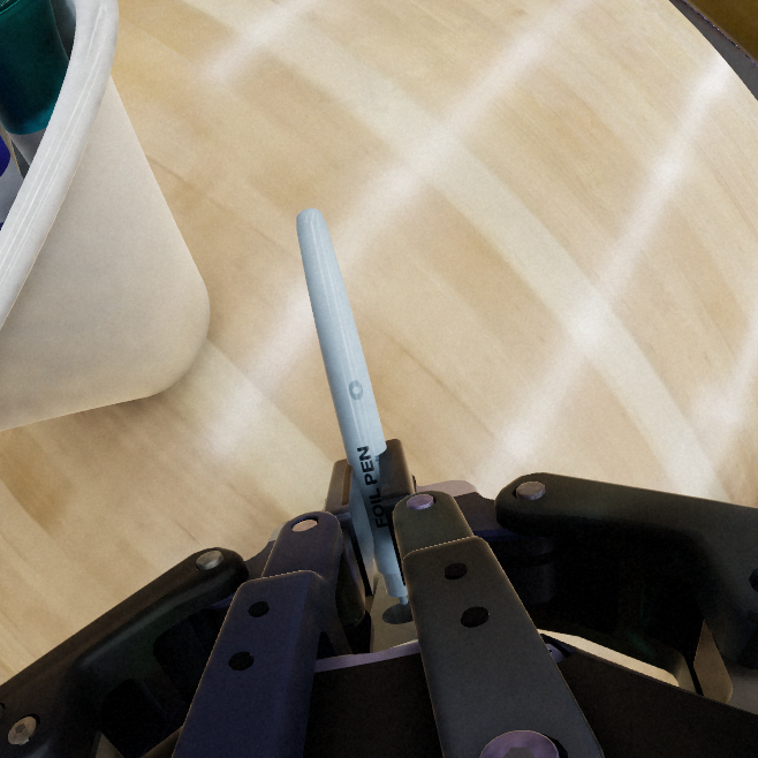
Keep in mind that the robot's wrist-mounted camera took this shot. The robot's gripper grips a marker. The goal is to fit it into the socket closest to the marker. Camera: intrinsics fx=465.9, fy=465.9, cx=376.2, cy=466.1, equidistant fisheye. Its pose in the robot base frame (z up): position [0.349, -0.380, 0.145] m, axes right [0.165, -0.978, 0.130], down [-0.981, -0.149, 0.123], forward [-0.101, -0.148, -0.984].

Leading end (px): (404, 604)
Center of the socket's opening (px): (404, 612)
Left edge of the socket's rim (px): (381, 617)
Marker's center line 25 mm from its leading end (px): (386, 532)
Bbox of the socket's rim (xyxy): [382, 600, 427, 624]
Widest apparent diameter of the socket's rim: 47 px
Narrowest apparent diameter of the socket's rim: 21 px
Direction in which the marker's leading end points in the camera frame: [0.22, 0.92, 0.33]
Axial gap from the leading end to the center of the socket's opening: 4 mm
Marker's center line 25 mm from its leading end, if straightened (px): (383, 527)
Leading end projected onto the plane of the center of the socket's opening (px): (407, 616)
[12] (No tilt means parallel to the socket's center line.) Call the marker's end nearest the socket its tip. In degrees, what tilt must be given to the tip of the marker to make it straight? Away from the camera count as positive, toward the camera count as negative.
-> -10°
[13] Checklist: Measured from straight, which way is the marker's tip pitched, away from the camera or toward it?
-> The tip is pitched 10° away from the camera.
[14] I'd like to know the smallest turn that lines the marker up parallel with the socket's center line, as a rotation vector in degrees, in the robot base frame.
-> [-4, 9, 0]
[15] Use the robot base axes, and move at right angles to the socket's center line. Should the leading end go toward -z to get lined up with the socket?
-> Yes
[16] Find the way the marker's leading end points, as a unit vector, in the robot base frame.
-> [-0.90, -0.40, -0.18]
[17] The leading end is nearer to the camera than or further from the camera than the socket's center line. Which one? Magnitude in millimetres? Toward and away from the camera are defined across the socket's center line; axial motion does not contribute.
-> Nearer, 4 mm
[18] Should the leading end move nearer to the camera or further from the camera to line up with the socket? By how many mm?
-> Further, 4 mm
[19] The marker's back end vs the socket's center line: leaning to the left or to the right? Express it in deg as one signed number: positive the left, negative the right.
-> -1
